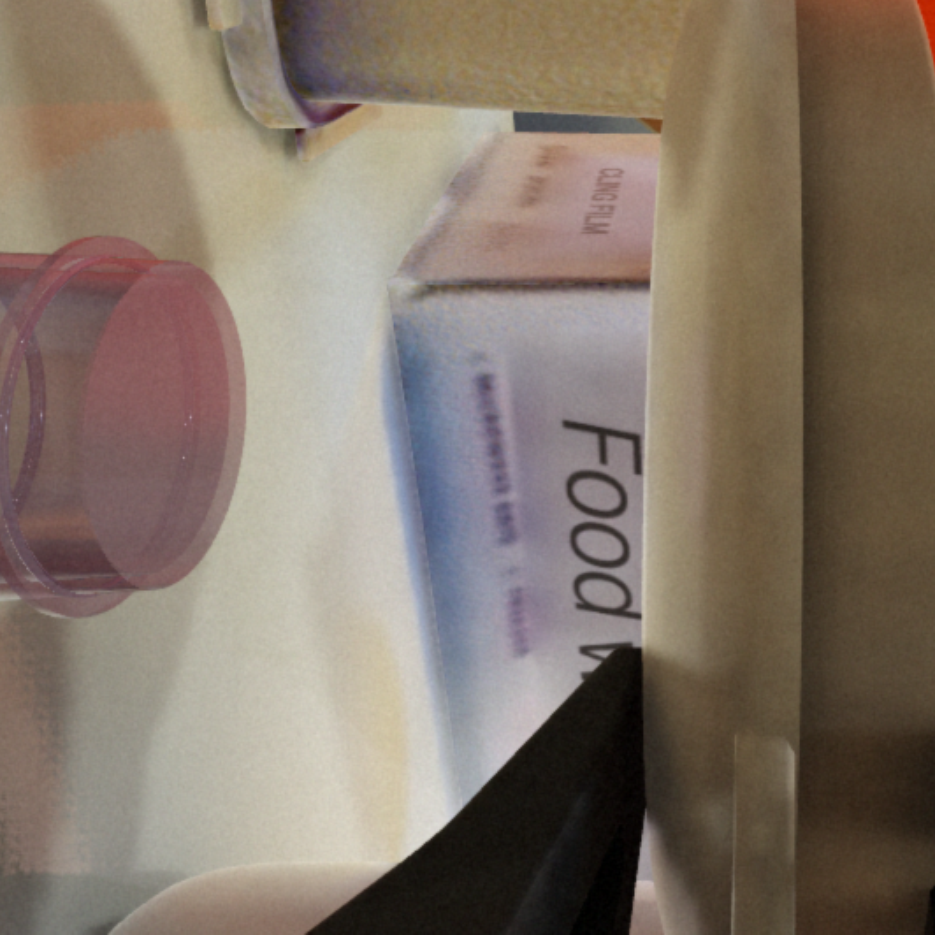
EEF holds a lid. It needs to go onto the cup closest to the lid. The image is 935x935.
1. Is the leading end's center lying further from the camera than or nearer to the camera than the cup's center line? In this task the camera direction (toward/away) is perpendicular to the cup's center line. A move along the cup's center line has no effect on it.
Further
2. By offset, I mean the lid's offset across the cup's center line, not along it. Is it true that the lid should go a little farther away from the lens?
No
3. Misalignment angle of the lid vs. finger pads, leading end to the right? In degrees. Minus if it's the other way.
-85
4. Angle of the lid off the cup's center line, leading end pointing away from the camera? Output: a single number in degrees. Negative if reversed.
0
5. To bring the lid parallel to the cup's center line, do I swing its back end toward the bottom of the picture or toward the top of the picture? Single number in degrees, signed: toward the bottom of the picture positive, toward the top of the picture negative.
-1
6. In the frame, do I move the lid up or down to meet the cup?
up
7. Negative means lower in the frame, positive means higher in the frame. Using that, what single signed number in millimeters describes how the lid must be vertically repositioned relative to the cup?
+4.0 mm
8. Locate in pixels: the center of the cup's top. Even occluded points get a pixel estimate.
(176, 421)
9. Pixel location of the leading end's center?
(671, 447)
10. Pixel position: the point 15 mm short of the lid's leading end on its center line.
(786, 447)
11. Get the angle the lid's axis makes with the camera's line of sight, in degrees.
87 degrees
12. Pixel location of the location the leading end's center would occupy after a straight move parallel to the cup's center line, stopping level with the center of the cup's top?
(187, 453)
